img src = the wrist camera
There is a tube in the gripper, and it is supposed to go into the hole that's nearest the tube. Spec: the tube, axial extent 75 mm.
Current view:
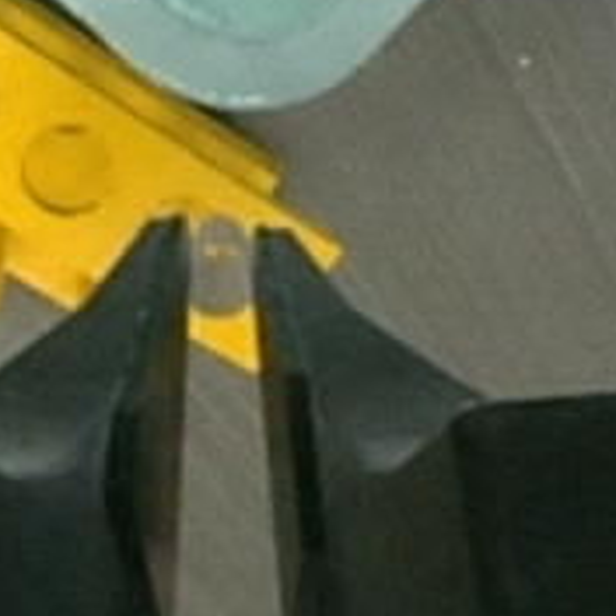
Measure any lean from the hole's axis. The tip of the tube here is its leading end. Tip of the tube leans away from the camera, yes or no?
Yes
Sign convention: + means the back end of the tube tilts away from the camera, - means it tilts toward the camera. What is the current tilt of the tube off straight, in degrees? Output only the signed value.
-15
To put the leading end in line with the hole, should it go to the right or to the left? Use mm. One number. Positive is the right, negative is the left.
-8.4
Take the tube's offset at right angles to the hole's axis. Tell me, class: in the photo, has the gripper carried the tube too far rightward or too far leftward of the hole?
It has carried it too far rightward.
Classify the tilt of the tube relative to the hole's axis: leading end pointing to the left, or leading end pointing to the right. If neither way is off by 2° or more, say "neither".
right
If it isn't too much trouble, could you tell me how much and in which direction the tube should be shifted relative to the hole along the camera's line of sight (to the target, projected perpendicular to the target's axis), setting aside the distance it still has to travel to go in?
2.6 mm away from the camera
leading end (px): [221, 239]
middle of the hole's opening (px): [182, 242]
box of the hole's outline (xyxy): [136, 198, 228, 284]
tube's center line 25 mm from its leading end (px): [220, 249]
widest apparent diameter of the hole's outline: 92 px
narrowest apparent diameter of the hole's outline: 86 px
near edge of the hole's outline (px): [166, 201]
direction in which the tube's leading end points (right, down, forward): [-0.02, 0.07, 1.00]
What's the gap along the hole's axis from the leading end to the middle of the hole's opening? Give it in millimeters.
Can't tell exactly from this far: probably 0 to 19 mm. A closer look would settle it.
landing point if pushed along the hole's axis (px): [212, 219]
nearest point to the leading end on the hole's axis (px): [189, 263]
